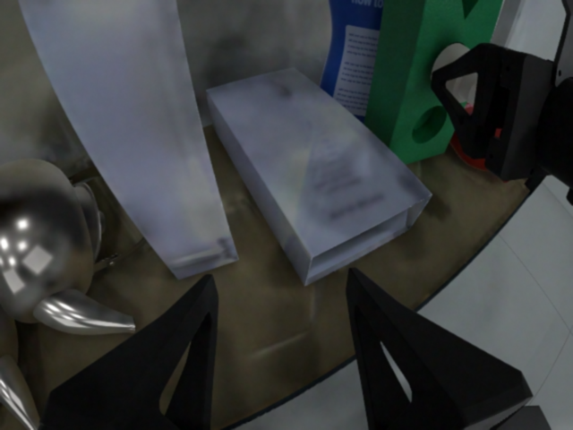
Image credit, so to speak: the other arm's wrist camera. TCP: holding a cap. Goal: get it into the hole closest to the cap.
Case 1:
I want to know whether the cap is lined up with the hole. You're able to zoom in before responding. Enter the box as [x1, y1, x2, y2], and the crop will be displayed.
[390, 10, 500, 120]
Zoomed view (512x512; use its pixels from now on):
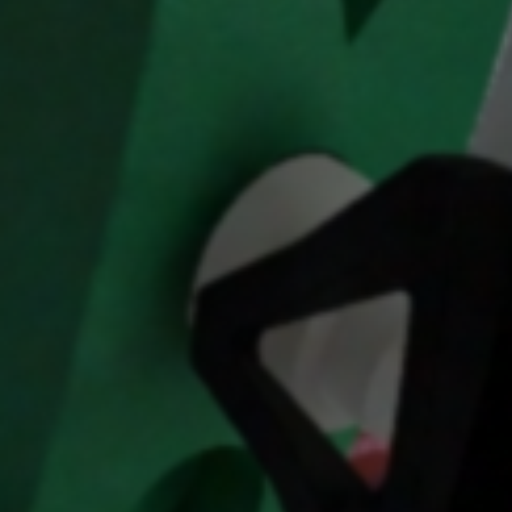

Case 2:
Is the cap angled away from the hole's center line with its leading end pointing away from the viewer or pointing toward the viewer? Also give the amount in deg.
1 degree away

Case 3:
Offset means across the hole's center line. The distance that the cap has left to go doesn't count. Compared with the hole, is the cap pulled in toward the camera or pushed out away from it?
Pulled in

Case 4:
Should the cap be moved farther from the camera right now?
Yes
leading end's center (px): (281, 270)
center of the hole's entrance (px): (283, 263)
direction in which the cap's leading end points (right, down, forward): [-0.34, -0.77, 0.53]
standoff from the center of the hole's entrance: 6.7 mm
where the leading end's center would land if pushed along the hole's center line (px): (255, 252)
